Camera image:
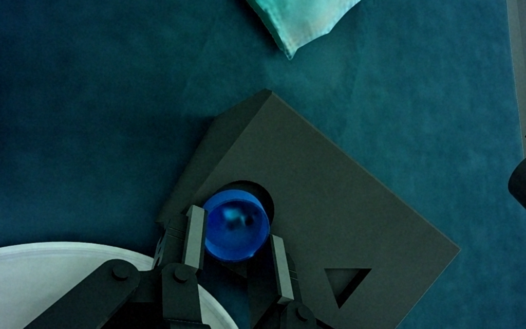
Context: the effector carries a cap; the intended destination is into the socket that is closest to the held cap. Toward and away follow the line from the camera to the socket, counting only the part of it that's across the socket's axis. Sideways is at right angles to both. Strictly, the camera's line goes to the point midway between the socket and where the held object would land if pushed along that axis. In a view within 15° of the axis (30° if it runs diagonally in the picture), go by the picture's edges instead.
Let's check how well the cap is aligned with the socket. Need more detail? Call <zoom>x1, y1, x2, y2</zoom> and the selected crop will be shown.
<zoom>150, 150, 290, 290</zoom>
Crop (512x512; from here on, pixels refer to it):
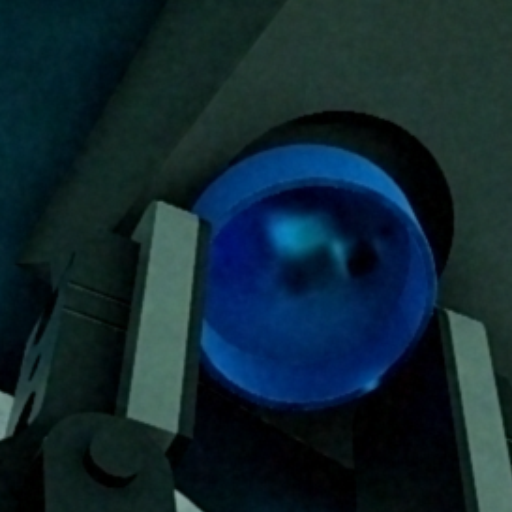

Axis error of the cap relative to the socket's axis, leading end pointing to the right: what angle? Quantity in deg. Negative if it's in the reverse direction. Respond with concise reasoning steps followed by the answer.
Leading end at (299, 257)
10 mm back along its center line: (310, 293)
If it were straight, that would be at (316, 293)
The difference has a component of 5.5 px to the left
At about 8.61 px/mm, that's 5.5 / 8.61 = 0.6 mm
Its back end leans asin(0.6 / 10) = 3° that way, so its leading end points to the right
Answer: 3

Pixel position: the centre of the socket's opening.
(329, 235)

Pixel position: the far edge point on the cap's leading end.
(347, 353)

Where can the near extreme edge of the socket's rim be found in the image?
(276, 125)

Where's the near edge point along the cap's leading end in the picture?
(249, 155)

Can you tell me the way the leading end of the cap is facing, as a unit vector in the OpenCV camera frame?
[-0.20, -0.29, 0.94]

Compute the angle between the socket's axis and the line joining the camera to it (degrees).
27 degrees

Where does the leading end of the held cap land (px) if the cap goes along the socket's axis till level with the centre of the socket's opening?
(295, 248)

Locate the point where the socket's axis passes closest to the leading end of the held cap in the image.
(334, 243)
